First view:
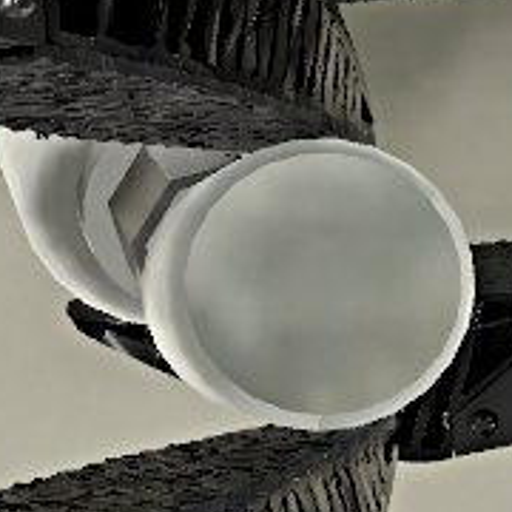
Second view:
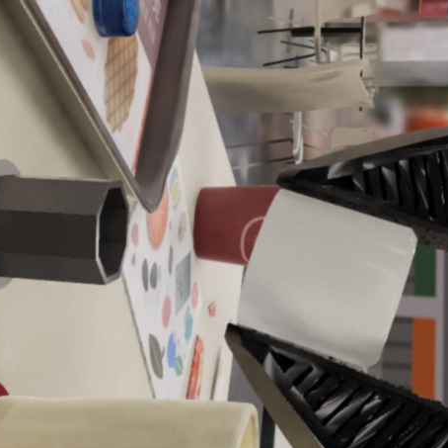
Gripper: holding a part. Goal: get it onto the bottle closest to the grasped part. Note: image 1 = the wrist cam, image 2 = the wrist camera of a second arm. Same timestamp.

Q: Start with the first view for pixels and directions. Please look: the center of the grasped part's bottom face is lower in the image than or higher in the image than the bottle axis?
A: higher
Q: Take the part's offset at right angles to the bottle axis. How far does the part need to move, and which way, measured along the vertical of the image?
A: 2.9 mm toward the bottom
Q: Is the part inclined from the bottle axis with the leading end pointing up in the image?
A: no
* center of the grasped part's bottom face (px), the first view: x=285, y=286
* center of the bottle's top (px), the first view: x=234, y=251
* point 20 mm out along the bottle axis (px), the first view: x=266, y=291
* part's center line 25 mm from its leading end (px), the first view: x=325, y=284
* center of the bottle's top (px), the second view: x=113, y=231
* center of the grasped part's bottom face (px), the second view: x=261, y=256
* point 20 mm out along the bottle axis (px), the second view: x=211, y=238
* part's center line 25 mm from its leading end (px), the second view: x=389, y=298
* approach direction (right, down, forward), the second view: [-0.97, -0.06, 0.22]
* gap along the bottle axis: 30.0 mm
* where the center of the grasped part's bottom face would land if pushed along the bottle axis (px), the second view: x=111, y=246
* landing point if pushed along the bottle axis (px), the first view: x=235, y=227
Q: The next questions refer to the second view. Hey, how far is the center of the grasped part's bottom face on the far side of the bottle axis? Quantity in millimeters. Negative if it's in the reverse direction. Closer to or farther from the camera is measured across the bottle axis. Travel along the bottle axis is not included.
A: -0.5
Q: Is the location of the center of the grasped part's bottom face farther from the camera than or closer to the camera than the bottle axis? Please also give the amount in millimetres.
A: closer, 0.5 mm
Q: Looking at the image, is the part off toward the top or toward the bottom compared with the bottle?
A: It's off toward the bottom of the image.
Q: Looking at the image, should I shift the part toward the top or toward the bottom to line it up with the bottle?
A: Shift it toward the top of the image.
